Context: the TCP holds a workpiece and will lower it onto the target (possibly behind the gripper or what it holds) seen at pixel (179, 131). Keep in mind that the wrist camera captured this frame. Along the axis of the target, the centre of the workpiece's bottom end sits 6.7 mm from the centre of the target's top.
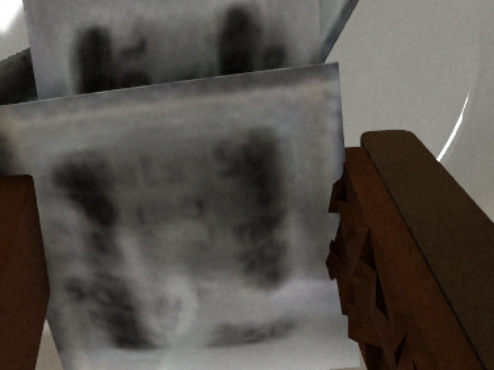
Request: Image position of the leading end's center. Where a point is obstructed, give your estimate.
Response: [185, 234]

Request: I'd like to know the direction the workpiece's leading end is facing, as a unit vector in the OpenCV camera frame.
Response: [0.01, -0.44, 0.90]

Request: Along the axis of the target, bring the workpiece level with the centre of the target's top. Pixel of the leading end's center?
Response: [184, 196]

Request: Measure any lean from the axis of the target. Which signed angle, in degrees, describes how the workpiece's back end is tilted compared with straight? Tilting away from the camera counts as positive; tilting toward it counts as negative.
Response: +8°

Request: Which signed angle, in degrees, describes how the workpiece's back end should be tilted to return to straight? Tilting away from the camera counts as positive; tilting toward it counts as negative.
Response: -8°

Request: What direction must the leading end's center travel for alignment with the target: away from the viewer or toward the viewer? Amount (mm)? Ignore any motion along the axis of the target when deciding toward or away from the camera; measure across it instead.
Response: 7 mm toward

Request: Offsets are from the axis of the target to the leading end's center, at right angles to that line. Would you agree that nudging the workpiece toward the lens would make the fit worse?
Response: No

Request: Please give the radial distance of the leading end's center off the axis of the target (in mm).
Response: 7
